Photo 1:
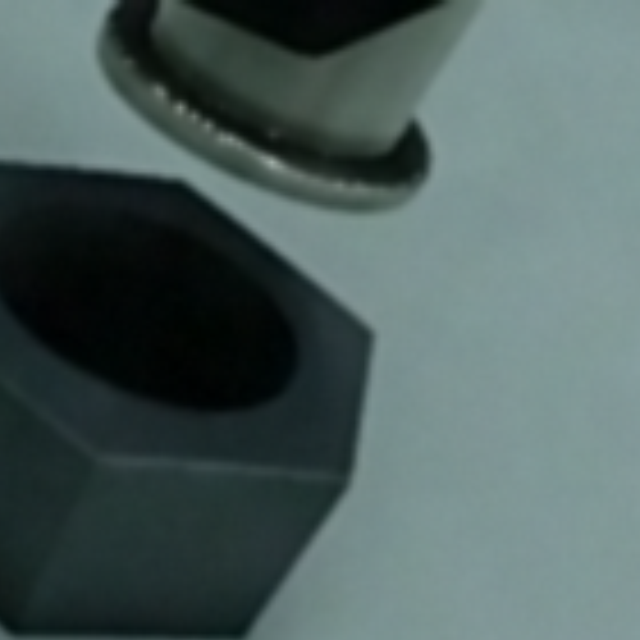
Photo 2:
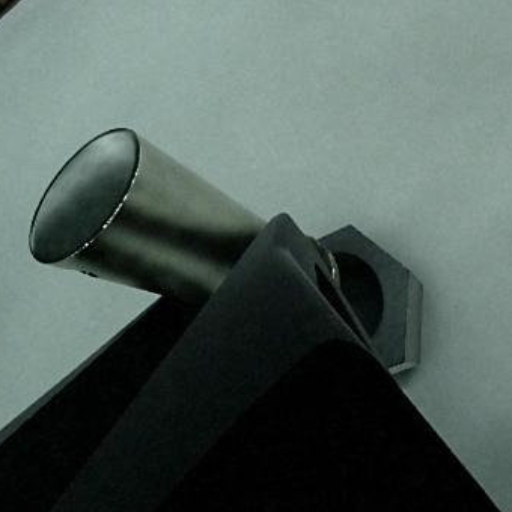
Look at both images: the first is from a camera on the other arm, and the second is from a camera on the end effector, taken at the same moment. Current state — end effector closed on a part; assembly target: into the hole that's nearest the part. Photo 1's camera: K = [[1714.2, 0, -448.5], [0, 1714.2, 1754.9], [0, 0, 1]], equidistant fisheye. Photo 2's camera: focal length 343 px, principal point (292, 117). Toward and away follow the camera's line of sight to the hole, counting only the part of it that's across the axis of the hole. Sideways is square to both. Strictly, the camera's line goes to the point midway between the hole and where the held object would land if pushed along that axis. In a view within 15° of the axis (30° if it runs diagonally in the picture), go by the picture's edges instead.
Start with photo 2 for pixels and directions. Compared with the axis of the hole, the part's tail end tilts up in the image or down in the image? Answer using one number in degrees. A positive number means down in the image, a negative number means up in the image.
-1

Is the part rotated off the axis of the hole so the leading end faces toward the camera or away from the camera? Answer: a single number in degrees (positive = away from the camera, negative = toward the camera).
-1

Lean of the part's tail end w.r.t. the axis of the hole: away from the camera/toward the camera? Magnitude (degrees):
Away, 1 degree

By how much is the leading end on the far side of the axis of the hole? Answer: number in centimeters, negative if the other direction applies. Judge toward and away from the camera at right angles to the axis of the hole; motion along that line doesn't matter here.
0.48

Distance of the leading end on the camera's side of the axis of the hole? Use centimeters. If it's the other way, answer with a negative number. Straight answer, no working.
-0.48

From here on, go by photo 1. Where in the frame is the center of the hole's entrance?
(146, 301)

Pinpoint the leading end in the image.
(259, 109)

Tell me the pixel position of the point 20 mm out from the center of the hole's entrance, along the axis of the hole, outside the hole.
(226, 131)

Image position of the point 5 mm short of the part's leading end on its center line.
(283, 65)

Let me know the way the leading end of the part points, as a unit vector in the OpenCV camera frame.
[-0.07, 0.00, 1.00]

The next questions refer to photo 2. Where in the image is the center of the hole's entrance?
(339, 298)

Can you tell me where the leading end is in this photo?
(294, 285)

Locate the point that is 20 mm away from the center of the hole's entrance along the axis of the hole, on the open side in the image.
(312, 286)

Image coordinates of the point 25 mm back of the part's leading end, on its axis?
(242, 261)

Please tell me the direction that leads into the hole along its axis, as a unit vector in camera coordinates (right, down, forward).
[0.44, 0.53, 0.72]

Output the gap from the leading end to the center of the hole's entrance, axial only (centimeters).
2.06 cm

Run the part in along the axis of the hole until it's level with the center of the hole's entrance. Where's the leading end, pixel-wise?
(323, 297)

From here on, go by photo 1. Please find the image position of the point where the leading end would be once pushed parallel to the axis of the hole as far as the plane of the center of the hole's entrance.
(175, 281)
